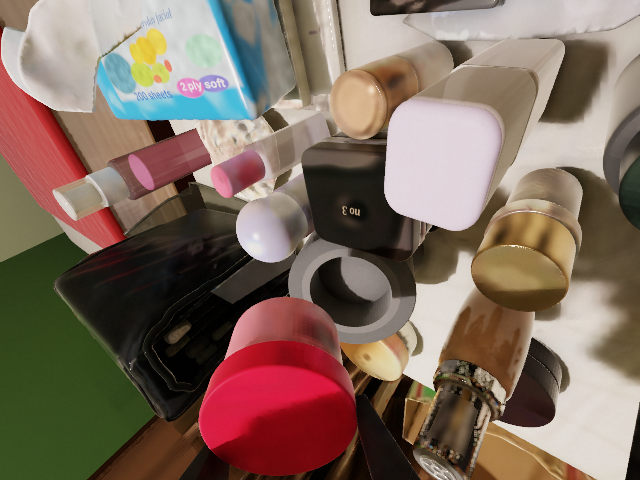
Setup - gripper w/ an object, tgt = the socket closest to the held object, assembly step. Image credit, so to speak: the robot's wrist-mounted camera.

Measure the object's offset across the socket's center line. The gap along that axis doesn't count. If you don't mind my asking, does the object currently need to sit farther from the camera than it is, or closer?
farther

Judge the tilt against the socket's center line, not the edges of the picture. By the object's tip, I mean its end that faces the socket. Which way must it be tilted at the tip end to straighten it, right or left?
right

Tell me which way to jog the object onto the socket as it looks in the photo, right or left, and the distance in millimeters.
Right, 24.6 millimeters

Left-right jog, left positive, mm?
-24.6 mm

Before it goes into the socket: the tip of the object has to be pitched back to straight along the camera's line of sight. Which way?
Toward the lens

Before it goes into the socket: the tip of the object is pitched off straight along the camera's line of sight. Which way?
Away from the lens
